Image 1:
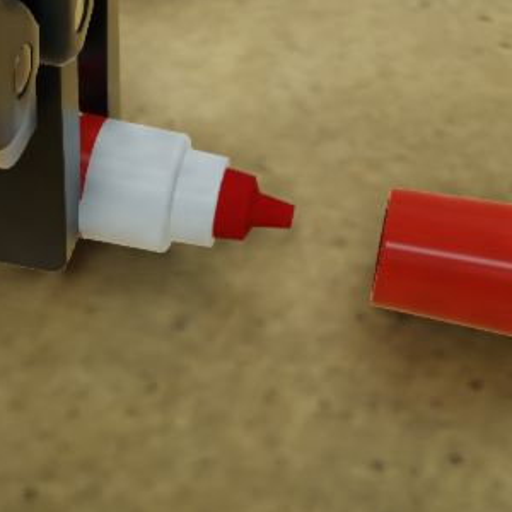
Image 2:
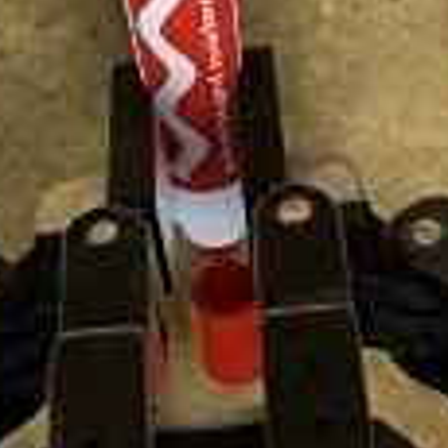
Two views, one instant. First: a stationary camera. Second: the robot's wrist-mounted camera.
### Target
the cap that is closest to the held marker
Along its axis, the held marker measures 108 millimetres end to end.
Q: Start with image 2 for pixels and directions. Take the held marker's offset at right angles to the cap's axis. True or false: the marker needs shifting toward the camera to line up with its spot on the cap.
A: False
